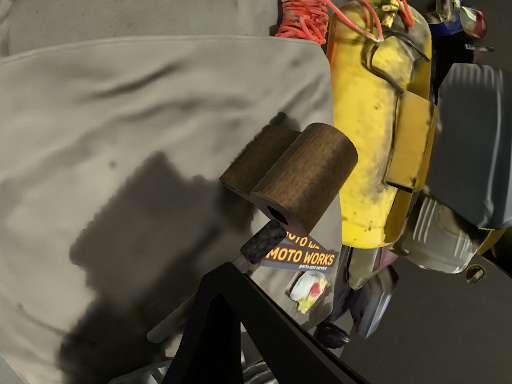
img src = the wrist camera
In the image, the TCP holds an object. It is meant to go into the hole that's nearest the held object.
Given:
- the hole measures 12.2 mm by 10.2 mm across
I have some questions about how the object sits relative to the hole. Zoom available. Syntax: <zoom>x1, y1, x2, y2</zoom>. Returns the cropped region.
<zoom>200, 180, 340, 320</zoom>
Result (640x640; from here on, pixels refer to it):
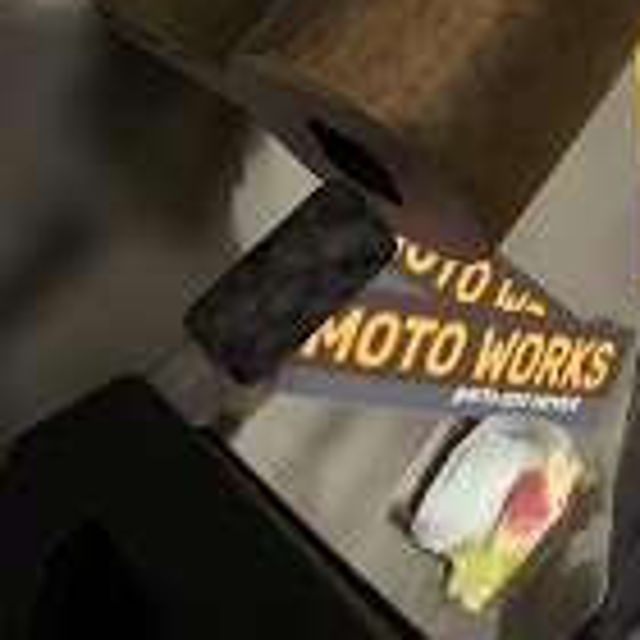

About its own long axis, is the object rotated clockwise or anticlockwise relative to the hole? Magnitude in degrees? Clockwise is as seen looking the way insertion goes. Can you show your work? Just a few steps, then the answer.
Across its leading end, its midline runs from (350, 188) to (394, 228)
Matched to the hole, that would run from (349, 187) to (395, 230)
So it's rolled about 6° anticlockwise
Answer: anticlockwise, 6 degrees

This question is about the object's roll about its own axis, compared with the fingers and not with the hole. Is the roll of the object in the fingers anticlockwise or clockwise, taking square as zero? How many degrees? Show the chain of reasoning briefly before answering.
Across its leading end, its midline runs from (350, 188) to (394, 228)
Square in the fingers, that would run from (352, 191) to (392, 226)
So it's rolled about 7° clockwise
Answer: clockwise, 7 degrees

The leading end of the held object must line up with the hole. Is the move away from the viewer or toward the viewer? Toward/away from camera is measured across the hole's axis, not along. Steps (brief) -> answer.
Leading end at (372, 208), hole at (355, 163)
Gap along the axis ≈ 4.9 mm
Pushed straight in, it lands at (403, 167)
Its miss has a component of 26.4 px toward the viewer
Scale that way ≈ 2.75 px/mm
Offset = 26.4 / 2.75 = 9.6 mm
Answer: away

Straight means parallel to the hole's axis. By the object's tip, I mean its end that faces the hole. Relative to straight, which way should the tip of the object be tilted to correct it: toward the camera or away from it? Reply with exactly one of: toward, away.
away

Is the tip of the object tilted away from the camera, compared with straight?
No

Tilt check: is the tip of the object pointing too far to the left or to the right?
right

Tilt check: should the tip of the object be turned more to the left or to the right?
left

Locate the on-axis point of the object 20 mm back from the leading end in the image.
(210, 358)

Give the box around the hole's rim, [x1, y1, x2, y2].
[307, 117, 403, 207]

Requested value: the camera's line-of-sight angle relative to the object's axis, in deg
85 degrees

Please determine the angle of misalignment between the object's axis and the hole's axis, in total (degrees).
12 degrees
